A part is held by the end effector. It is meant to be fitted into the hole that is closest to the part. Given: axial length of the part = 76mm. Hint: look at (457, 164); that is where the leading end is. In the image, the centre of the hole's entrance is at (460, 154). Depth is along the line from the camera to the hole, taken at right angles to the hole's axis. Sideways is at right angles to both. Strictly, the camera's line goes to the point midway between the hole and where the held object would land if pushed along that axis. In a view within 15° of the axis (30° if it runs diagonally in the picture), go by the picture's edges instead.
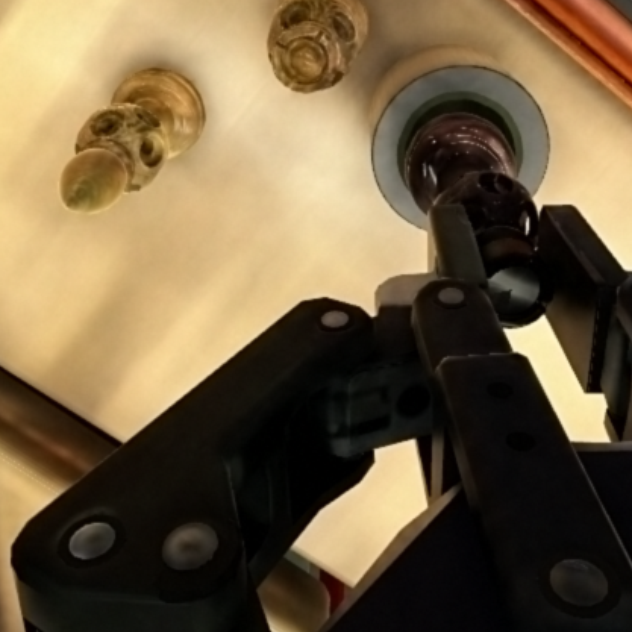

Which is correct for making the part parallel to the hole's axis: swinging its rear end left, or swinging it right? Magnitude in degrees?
left, 1°
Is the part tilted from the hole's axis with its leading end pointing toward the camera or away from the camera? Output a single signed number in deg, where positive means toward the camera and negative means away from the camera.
1
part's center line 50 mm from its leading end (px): (490, 231)
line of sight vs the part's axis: 19°
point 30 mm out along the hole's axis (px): (475, 187)
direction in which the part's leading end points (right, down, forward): [-0.02, -0.33, 0.94]
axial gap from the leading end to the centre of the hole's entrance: 6.4 mm
